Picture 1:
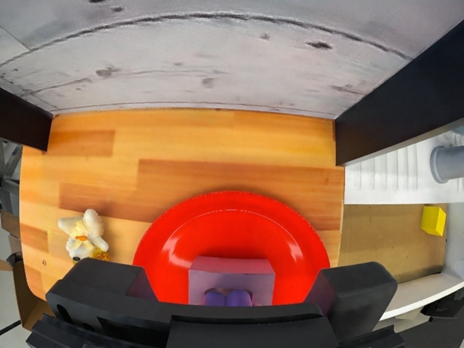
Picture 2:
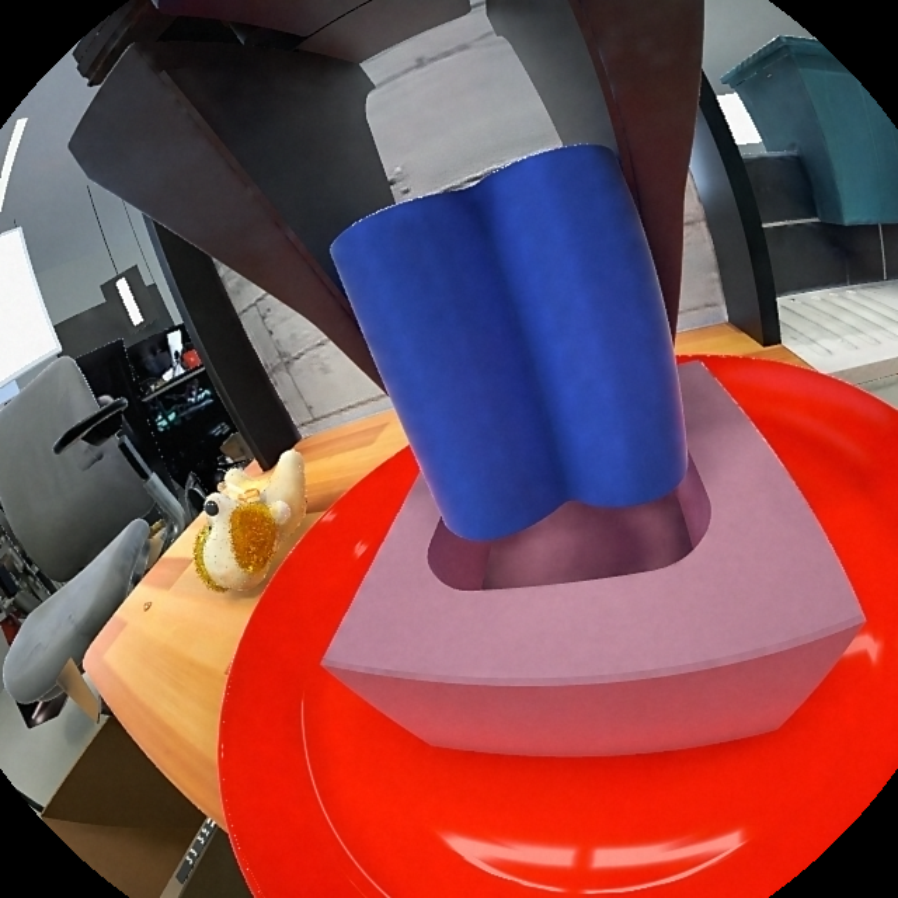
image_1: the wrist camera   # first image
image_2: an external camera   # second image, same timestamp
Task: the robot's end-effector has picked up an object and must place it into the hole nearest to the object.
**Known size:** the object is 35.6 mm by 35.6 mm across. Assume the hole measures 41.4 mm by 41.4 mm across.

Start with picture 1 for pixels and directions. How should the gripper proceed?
Swing the object's back end 6° farther from the camera, pivoting on its leading end. Turn it 8° clockwise, as seen from its back end. Move the object 2 mm farther from the camera. Then push it straight in.
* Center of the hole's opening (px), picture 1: (227, 310)
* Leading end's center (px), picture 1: (227, 310)
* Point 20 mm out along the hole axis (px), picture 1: (227, 324)
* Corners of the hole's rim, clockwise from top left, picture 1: (202, 286), (256, 289), (252, 331), (201, 328)
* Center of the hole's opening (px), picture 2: (563, 478)
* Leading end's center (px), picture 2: (558, 457)
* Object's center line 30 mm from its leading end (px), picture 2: (499, 269)
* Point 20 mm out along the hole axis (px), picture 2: (525, 362)
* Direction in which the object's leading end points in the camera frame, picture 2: [0.35, 0.87, 0.35]
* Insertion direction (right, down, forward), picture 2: [0.39, 0.82, 0.43]
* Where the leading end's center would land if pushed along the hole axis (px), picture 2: (562, 471)
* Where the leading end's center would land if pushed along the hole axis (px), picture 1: (227, 308)
